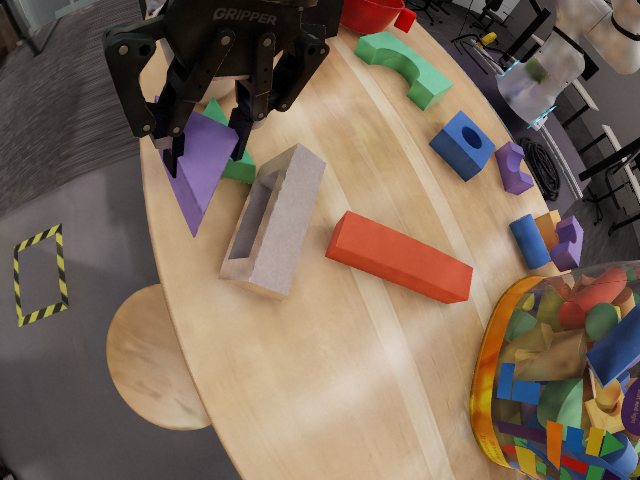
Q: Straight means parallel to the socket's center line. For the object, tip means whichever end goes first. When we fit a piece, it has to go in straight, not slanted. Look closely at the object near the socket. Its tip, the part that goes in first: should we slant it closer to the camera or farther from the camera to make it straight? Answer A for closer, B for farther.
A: B
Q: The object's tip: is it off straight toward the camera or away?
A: Toward, by 11°.
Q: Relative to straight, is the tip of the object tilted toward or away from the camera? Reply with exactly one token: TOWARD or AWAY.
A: TOWARD
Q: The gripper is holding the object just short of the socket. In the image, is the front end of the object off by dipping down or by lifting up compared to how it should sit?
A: up
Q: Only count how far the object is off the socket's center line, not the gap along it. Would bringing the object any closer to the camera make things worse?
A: Yes
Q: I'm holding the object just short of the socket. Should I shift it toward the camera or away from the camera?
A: I should shift it away from the camera.
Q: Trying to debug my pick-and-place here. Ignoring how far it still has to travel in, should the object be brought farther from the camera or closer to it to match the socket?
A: Farther
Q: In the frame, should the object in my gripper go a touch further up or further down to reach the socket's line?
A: down
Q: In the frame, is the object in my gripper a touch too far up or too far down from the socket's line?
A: up
